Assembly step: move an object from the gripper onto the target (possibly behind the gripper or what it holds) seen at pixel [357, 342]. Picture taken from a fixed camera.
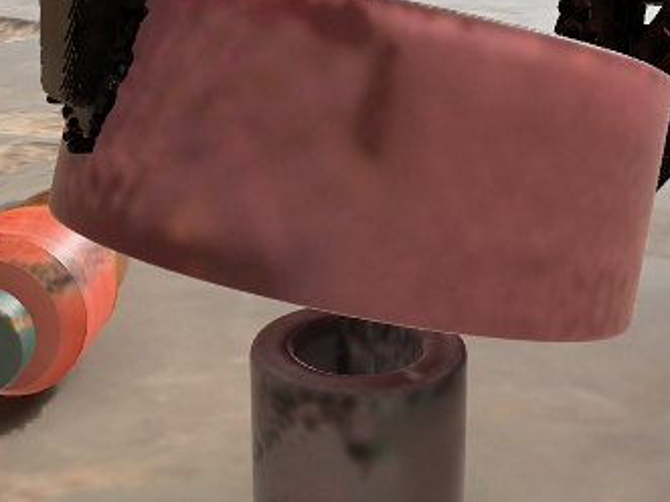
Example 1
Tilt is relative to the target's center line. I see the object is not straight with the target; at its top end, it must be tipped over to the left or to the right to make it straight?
It must be tipped to the left.
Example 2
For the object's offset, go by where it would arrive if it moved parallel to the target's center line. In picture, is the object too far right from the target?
No
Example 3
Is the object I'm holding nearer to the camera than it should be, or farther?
It's nearer than it should be.
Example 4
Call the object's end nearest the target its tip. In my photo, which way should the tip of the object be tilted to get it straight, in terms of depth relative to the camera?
Away from the camera
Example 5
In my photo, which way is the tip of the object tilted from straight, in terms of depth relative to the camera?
Toward the camera
